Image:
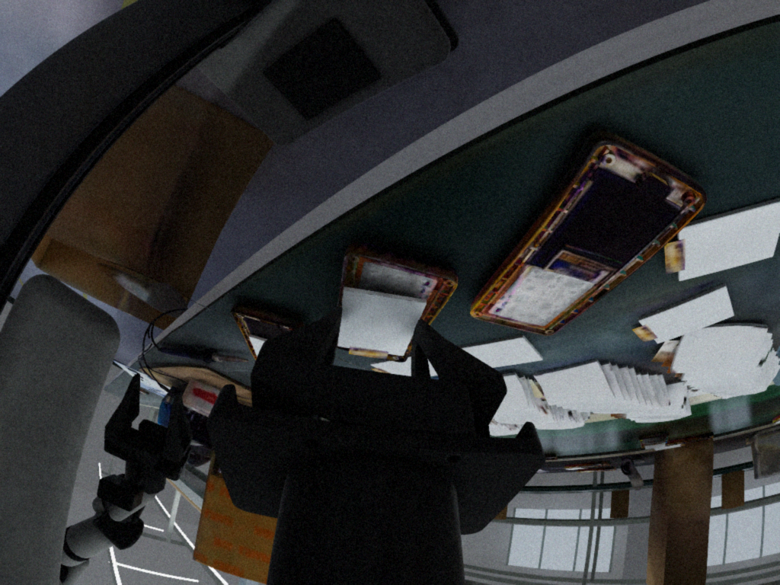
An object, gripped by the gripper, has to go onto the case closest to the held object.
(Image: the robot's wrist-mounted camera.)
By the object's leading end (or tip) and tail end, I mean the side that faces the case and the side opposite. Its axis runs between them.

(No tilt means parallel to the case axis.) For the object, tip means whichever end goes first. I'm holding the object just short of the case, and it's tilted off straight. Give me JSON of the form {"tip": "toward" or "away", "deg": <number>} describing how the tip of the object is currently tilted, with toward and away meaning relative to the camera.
{"tip": "away", "deg": 7}
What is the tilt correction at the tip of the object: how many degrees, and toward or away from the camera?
7° toward the camera
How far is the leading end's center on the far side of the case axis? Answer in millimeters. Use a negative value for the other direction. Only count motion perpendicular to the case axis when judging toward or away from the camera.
-11.4
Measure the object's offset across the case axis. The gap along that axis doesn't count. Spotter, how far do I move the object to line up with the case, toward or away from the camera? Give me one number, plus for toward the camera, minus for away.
-11.4 mm
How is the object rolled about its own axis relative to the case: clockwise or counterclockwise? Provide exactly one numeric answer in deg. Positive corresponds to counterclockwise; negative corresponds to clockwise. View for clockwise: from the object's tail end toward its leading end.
2
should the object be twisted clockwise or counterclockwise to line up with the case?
clockwise
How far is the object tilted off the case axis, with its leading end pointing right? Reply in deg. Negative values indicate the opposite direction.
-5
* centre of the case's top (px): [380, 321]
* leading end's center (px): [377, 323]
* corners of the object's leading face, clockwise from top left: [343, 286], [426, 299], [403, 352], [338, 343]
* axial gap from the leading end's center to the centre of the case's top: 7.5 mm
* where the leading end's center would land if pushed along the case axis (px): [380, 312]
